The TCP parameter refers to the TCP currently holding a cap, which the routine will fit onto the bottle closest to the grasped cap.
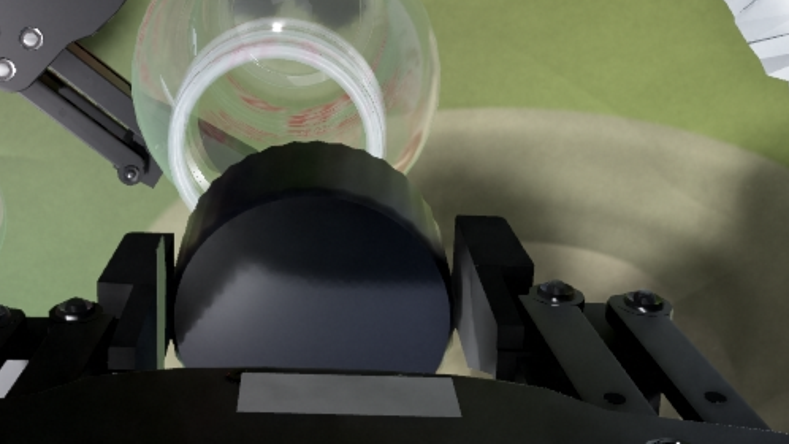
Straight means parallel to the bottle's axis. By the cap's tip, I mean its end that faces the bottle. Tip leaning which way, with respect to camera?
Toward the camera.

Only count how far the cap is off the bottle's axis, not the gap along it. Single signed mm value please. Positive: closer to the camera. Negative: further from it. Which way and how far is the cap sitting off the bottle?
-16.6

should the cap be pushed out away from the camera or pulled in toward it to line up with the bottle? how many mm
pulled in toward the camera, 16.6 mm

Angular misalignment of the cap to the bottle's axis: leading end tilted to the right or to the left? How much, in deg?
0°
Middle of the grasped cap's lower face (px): [311, 262]
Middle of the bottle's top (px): [275, 150]
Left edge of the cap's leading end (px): [180, 258]
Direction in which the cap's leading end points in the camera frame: [0.01, -0.32, 0.95]
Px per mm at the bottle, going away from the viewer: 6.3
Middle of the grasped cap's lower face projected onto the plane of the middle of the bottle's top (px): [311, 254]
